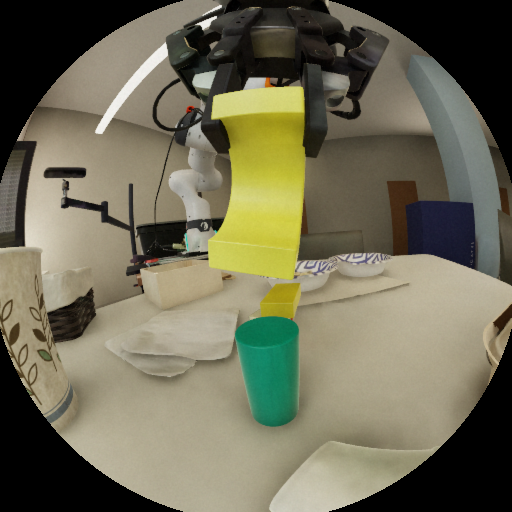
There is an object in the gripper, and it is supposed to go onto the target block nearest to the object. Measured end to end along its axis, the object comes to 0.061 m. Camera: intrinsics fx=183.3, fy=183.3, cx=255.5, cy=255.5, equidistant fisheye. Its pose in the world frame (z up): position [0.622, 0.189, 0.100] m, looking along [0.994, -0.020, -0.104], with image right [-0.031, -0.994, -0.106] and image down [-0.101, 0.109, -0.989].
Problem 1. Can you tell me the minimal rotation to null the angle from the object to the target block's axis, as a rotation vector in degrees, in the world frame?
[-8, 13, 0]

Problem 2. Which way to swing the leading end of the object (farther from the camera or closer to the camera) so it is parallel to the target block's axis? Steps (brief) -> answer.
If it were straight, the object would be seen about 83° from end-on
It's seen about 70° from end-on
Its rear end leans 83 - 70 = 13° closer to the camera, so its leading end points farther from the camera
Answer: Closer

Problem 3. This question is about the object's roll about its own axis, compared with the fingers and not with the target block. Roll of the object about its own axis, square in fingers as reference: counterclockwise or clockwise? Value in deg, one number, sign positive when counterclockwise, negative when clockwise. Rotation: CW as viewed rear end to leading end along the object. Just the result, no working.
-7

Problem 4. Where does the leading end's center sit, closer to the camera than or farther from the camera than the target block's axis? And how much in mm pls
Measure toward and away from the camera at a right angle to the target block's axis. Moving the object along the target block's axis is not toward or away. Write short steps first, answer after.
Leading end at (259, 260), target block at (266, 329)
Gap along the axis ≈ 30.7 mm
Pushed straight on, it lands at (266, 329)
Its miss has a component of 0.3 px closer to the camera
Scale that way ≈ 1.08 px/mm
Offset = 0.3 / 1.08 = 0.3 mm
Answer: Closer, 0.3 mm

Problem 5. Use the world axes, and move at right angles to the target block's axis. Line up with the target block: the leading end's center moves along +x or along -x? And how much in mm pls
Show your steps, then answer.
Move right ≈ 0.0 mm, along [-0.04, -1.00, 0.00]
Move farther from the camera ≈ 0.2 mm, along [1.00, -0.04, 0.00]
x: 0.0 × -0.04 + 0.2 × 1.0 = 0.2 mm
Answer: +x, 0.2 mm

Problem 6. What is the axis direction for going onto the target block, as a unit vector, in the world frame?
[0.00, 0.00, -1.00]

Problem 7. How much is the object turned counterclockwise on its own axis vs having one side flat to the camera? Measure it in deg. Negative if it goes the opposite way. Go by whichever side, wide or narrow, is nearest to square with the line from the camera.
-14

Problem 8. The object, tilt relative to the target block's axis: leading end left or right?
Left

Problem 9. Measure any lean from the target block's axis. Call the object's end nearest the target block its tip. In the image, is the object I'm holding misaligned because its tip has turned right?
No
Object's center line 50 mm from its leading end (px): (264, 131)
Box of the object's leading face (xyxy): [208, 246, 298, 281]
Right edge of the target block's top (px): (298, 325)
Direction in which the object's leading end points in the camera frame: [-0.04, 0.95, 0.32]
